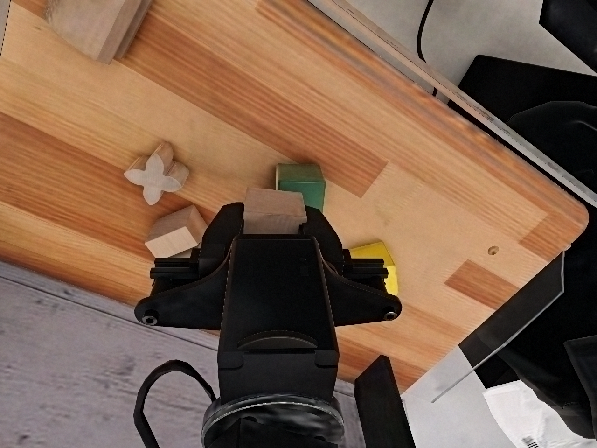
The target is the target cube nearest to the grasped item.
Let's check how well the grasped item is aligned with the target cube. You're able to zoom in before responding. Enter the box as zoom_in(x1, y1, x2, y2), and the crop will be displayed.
zoom_in(180, 110, 360, 290)
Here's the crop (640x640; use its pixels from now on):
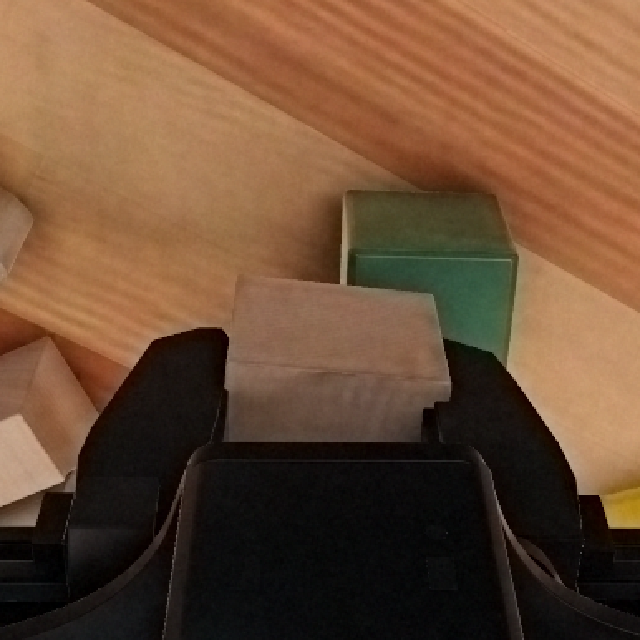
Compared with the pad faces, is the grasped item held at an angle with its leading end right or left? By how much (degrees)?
0°
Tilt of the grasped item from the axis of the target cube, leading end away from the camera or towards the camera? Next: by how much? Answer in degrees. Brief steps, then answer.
Leading end at (326, 367)
20 mm back along its center line: (327, 431)
If it were straight, that would be at (328, 434)
The difference has a component of 2.5 px towards the camera
At about 6.02 px/mm, that's 2.5 / 6.02 = 0.4 mm
Its tail end leans asin(0.4 / 20) = 1° that way, so its leading end points away from the camera
So: 1° away
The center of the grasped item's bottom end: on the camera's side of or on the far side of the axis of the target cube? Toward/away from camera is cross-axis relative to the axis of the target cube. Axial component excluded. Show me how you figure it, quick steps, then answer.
Leading end at (326, 367), target cube at (429, 330)
Gap along the axis ≈ 17.9 mm
Pushed straight on, it lands at (324, 316)
Its miss has a component of 25.5 px towards the camera
Scale that way ≈ 5.31 px/mm
Offset = 25.5 / 5.31 = 4.8 mm
So: camera's side
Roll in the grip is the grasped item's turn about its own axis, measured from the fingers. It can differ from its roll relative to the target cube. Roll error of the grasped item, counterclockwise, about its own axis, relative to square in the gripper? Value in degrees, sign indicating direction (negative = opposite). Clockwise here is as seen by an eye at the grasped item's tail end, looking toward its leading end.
-5
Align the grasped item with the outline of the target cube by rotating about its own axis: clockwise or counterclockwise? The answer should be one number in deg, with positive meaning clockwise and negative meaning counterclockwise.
-4
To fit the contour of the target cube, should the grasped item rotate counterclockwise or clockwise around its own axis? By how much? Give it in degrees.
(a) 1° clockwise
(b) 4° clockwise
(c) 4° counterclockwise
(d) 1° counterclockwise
c
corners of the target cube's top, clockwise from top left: (348, 248), (521, 254), (503, 406), (341, 403)
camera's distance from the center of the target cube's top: 21.8 cm
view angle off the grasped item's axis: 27°
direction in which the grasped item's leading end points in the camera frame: [-0.08, -0.48, 0.87]
